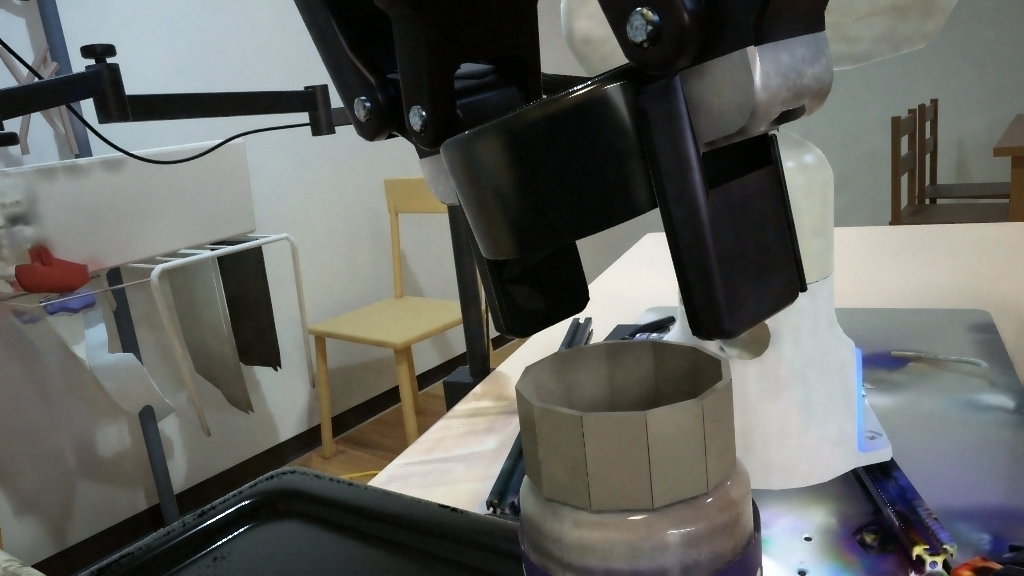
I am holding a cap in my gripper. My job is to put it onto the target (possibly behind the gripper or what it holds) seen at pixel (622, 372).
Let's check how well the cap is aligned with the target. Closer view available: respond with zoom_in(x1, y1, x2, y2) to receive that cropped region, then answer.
zoom_in(360, 0, 840, 480)
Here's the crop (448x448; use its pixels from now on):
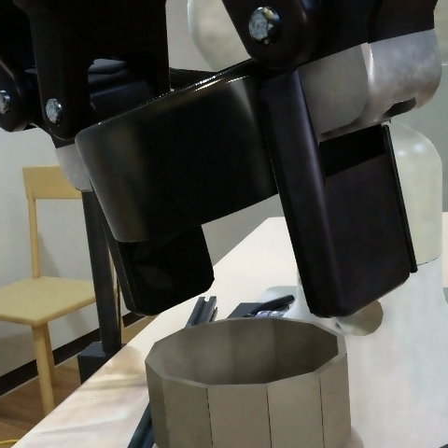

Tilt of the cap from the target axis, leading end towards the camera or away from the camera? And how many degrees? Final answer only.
Away, 3°

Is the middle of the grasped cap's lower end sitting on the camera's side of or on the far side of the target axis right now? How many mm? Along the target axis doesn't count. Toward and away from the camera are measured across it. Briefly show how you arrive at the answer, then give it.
Leading end at (225,195), target at (244,347)
Gap along the axis ≈ 30.5 mm
Pushed straight on, it lands at (239,351)
Its miss has a component of 3.0 px towards the camera
Scale that way ≈ 1.82 px/mm
Offset = 3.0 / 1.82 = 1.6 mm
Final answer: Camera's side, 1.6 mm
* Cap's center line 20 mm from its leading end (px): (188,91)
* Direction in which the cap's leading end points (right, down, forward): [0.36, 0.90, 0.24]
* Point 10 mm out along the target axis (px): (240,299)
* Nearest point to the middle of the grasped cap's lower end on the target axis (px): (231,193)
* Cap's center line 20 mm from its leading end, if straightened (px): (216,84)
